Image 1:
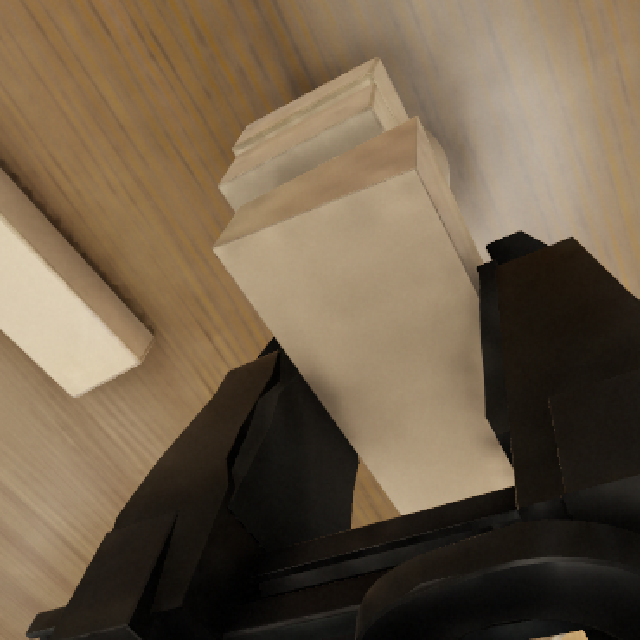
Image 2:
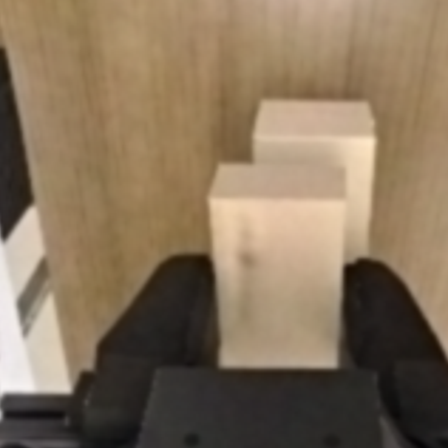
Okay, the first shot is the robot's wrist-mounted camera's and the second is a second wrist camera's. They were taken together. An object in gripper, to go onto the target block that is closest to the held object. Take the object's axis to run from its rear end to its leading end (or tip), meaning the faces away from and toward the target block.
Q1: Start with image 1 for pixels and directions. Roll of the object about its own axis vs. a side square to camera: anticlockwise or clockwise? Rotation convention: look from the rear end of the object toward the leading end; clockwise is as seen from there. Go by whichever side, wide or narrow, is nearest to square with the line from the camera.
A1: Anticlockwise

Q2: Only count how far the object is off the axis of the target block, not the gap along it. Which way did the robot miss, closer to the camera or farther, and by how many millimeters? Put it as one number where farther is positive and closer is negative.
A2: -3.3 mm

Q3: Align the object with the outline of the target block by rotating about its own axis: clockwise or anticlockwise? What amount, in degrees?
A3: Anticlockwise, 1 degree

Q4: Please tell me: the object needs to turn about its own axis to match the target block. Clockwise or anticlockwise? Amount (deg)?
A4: Anticlockwise, 1 degree

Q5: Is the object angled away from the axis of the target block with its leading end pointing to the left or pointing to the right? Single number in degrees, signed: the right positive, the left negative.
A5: 0
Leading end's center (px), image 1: (417, 330)
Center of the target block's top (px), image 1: (377, 294)
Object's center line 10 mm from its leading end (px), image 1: (415, 367)
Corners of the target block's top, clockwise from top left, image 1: (213, 186), (370, 98), (519, 387), (382, 434)
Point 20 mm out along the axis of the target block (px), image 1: (367, 358)
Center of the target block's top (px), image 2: (312, 242)
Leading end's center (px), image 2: (281, 274)
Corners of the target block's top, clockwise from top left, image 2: (251, 136), (377, 137), (363, 329), (259, 329)
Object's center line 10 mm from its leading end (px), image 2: (279, 300)
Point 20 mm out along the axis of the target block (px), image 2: (314, 289)
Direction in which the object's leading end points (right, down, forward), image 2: [0.00, -0.56, 0.83]
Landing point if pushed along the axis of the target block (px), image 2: (282, 238)
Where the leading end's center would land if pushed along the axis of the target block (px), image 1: (420, 283)

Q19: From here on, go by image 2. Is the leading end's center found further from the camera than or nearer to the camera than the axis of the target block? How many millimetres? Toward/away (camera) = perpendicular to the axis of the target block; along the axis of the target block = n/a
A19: Nearer, 1.2 mm

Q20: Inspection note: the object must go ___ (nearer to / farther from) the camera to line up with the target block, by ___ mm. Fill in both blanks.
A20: Farther from, 1.2 mm
